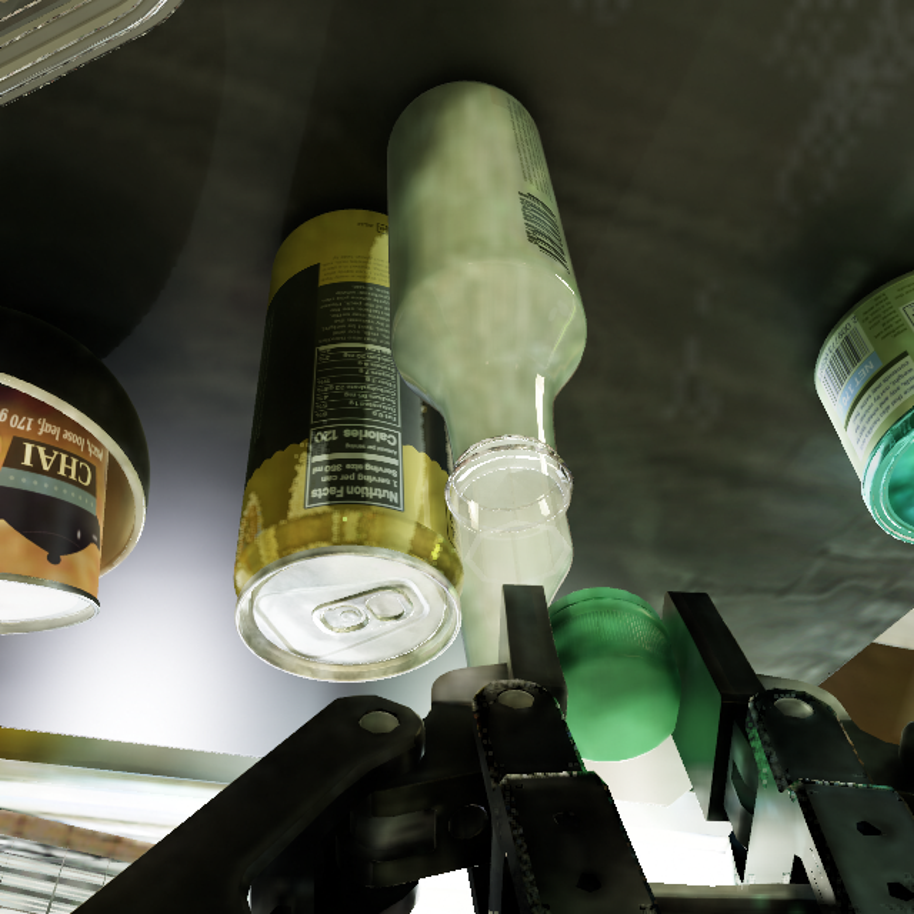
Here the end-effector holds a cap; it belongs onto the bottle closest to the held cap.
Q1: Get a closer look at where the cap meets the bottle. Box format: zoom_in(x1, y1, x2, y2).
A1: zoom_in(330, 400, 770, 840)
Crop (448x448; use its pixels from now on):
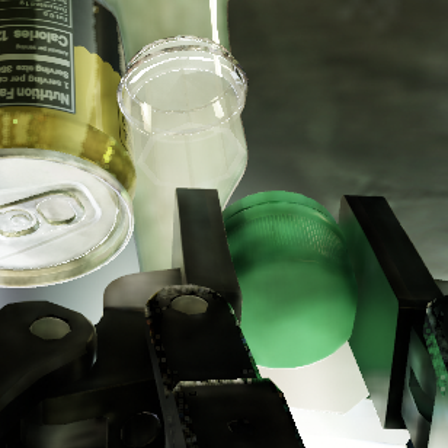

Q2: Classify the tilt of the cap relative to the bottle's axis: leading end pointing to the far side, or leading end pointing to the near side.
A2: Far side

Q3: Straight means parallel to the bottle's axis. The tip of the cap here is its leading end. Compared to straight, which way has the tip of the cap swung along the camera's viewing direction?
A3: Away from the camera

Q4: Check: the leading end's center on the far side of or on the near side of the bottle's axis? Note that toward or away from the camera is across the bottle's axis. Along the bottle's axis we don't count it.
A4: Far side

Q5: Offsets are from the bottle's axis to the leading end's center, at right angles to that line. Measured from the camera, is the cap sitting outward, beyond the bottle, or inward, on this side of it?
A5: Outward

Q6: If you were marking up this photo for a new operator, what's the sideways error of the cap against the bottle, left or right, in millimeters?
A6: Right, 12 mm

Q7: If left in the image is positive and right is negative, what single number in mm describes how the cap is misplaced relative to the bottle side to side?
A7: -12 mm

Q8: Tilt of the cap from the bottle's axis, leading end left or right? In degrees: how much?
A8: 0 degrees
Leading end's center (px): x=272, y=247
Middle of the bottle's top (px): x=191, y=157
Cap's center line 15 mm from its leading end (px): x=283, y=302
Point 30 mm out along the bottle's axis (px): x=209, y=296
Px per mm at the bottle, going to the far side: 3.2
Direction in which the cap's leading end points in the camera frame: [0.01, -0.44, 0.90]
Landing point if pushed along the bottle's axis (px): x=256, y=164
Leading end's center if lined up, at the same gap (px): x=202, y=241
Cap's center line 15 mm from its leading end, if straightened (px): x=287, y=322
